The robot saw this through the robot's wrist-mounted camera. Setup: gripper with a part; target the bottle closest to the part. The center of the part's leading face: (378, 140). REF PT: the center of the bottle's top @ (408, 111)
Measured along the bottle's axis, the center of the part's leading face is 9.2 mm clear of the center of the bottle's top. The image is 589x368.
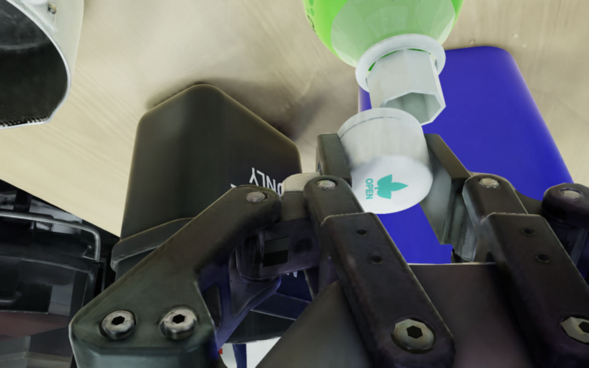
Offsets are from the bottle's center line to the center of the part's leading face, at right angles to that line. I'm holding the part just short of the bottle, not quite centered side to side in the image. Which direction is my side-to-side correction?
Rightward.
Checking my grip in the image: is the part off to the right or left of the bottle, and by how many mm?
Left, 12 mm
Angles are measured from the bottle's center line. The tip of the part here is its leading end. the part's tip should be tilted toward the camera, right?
yes
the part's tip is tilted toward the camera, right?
no
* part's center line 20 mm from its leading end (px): (385, 185)
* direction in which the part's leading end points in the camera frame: [0.00, -0.78, 0.63]
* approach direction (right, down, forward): [-0.07, -0.89, 0.45]
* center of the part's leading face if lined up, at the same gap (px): (413, 134)
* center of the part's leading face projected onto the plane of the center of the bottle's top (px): (374, 117)
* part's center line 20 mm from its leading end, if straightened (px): (387, 192)
